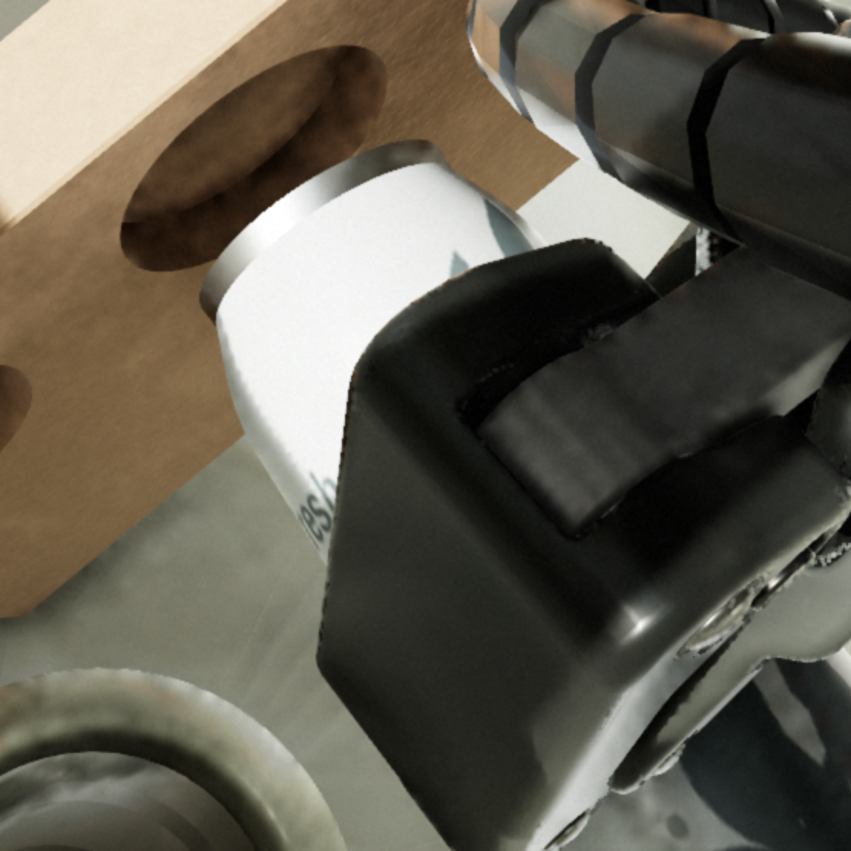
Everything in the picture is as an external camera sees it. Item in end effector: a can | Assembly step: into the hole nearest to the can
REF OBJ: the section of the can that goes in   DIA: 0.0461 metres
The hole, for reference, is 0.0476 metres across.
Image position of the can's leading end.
[324, 232]
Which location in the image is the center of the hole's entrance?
[259, 163]
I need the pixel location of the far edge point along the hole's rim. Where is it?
[297, 210]
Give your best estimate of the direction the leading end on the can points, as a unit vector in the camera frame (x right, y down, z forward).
[-0.55, -0.79, 0.27]
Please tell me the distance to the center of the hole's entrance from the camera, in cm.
20.5 cm
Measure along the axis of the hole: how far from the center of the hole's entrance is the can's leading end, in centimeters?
1.38 cm
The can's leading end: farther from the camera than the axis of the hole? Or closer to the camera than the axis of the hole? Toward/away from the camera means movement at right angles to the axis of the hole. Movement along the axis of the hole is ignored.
farther
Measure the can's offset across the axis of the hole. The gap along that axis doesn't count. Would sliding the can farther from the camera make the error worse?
Yes
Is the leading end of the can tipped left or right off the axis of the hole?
right
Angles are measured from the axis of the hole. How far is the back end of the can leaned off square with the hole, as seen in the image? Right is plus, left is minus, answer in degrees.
-4°
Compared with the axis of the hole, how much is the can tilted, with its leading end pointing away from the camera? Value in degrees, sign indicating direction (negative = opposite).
-1
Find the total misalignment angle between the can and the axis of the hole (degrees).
5
